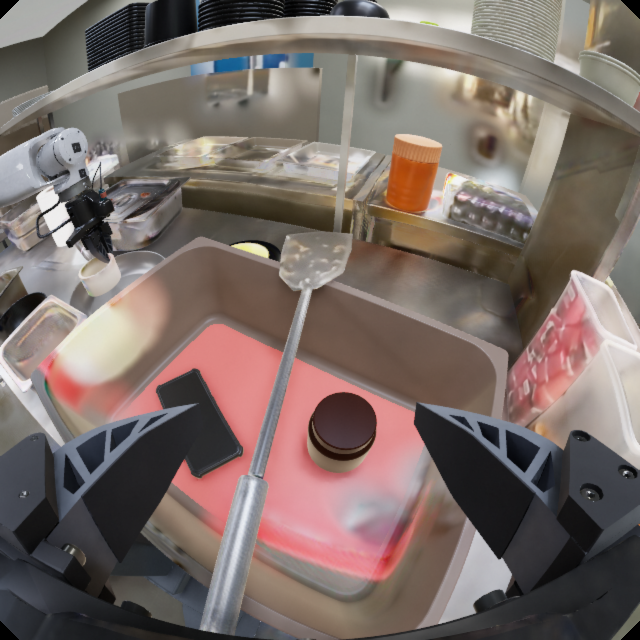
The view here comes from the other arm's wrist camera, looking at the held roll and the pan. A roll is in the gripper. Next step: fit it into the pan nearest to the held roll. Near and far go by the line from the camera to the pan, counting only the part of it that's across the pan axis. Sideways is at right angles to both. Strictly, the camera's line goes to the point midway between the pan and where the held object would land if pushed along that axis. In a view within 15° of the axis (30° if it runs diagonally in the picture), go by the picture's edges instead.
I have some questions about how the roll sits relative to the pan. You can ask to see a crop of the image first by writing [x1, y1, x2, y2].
[0, 190, 190, 380]
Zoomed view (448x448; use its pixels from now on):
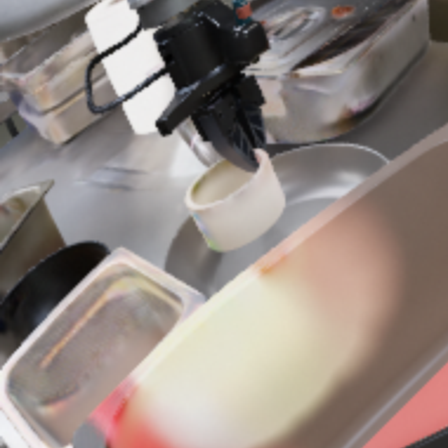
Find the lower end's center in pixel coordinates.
(245, 219)
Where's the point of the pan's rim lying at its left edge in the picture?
(165, 283)
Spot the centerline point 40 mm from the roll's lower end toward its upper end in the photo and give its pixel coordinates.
(228, 184)
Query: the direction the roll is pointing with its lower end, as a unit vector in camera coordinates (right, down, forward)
[0.01, 0.71, 0.71]
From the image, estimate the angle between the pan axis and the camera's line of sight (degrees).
60 degrees
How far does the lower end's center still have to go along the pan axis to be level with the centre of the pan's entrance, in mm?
Can't tell exactly from this far: roughly 0 to 67 mm. A closer look would settle it.
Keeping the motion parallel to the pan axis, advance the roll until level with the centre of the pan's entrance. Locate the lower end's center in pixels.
(247, 223)
